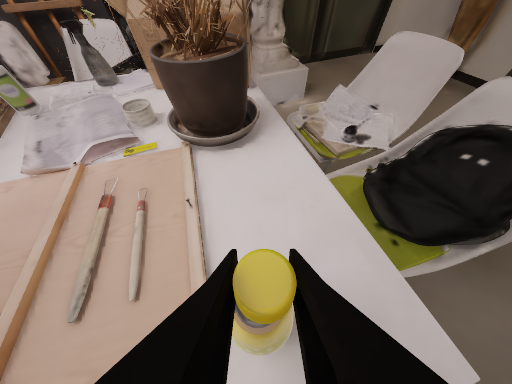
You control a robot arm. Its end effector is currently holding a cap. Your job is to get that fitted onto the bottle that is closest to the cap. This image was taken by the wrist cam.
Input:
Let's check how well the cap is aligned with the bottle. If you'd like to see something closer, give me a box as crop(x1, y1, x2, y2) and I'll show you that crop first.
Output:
crop(200, 230, 320, 350)
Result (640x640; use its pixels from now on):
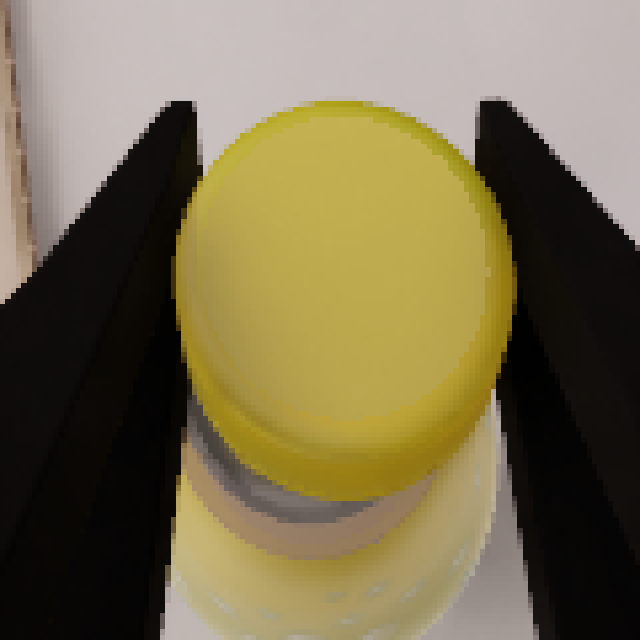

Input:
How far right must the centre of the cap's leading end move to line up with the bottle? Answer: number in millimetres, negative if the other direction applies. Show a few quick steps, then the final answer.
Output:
Leading end at (341, 312), bottle at (307, 356)
Gap along the axis ≈ 3.2 mm
Pushed straight on, it lands at (341, 318)
Its miss has a component of 34.0 px right
Scale that way ≈ 9.88 px/mm
Offset = 34.0 / 9.88 = 3.4 mm
Answer: -3.4

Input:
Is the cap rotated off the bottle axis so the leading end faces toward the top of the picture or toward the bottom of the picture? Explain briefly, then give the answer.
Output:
Leading end at (341, 312)
10 mm back along its center line: (342, 281)
If it were straight, that would be at (342, 291)
The difference has a component of 10.2 px toward the top of the picture
At about 11.93 px/mm, that's 10.2 / 11.93 = 0.9 mm
Its upper end leans asin(0.9 / 10) = 5° that way, so its leading end points toward the bottom of the picture
Answer: down

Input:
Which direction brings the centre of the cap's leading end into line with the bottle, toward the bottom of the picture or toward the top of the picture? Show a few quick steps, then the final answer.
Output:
Leading end at (341, 312), bottle at (307, 356)
Gap along the axis ≈ 3.2 mm
Pushed straight on, it lands at (341, 318)
Its miss has a component of 37.3 px toward the top of the picture
Scale that way ≈ 11.14 px/mm
Offset = 37.3 / 11.14 = 3.3 mm
Answer: down
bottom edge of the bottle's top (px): (308, 515)
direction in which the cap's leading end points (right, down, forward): [0.02, 0.67, 0.74]
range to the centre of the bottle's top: 11.3 cm
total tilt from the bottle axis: 5°
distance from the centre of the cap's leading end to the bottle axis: 4.8 mm
